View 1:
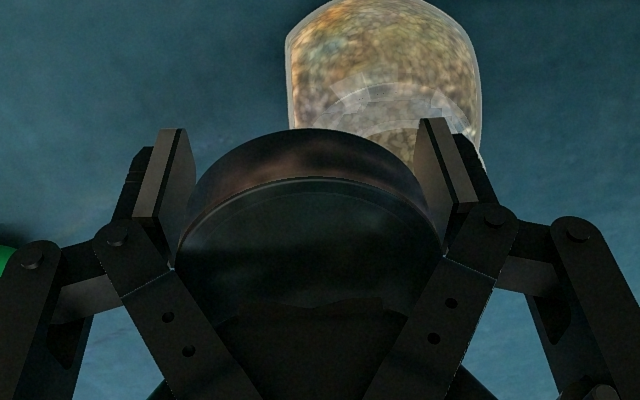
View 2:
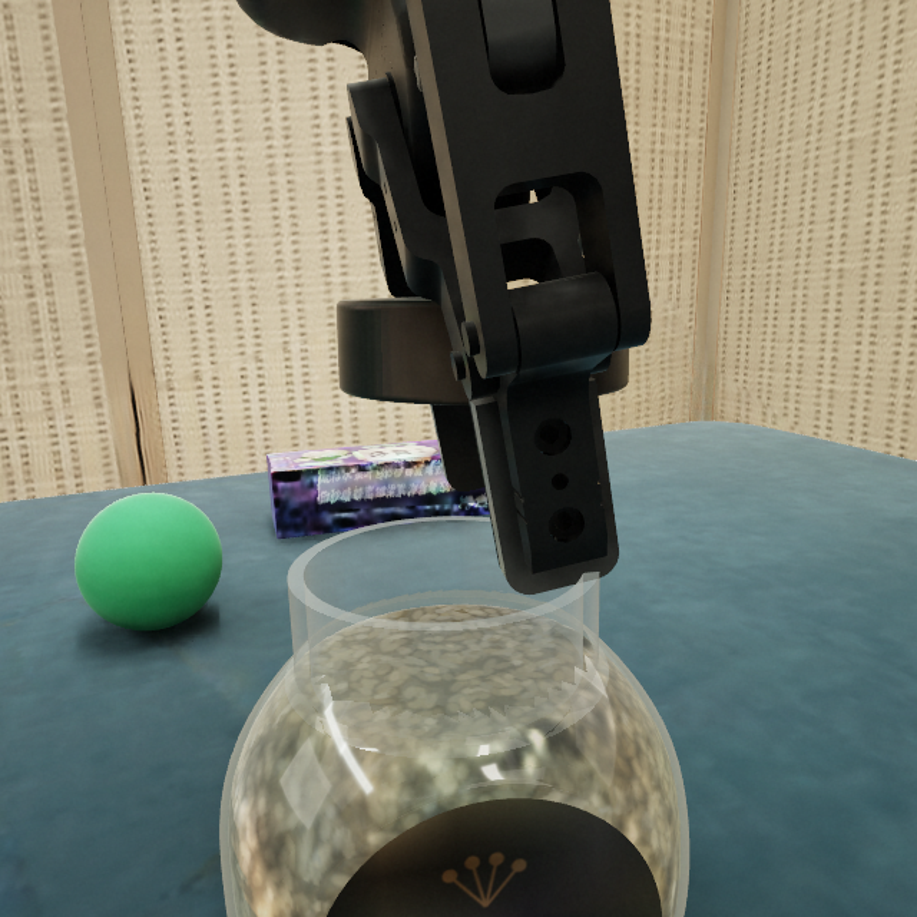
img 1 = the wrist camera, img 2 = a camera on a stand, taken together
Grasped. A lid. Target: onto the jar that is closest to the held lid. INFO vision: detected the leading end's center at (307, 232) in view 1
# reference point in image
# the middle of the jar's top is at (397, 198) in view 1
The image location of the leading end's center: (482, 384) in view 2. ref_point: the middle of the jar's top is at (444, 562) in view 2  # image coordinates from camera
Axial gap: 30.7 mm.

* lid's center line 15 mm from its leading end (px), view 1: (310, 271)
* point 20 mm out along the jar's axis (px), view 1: (409, 238)
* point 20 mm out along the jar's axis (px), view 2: (441, 463)
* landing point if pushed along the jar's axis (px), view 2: (485, 512)
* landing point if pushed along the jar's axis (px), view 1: (303, 168)
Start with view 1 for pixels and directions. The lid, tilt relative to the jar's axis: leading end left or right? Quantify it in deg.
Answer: 0°
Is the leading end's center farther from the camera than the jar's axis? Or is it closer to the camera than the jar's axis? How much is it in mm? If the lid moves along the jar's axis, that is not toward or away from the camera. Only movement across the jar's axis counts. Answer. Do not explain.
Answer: closer, 19 mm
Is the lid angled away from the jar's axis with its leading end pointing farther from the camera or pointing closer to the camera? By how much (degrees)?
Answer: 0°
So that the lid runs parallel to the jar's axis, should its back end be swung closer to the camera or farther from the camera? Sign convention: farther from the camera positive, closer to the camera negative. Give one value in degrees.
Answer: 0
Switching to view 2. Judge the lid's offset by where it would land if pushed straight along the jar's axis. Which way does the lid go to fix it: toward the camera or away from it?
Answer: Toward the camera, 33 mm.
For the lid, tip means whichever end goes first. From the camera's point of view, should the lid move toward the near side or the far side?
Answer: Toward the near side.
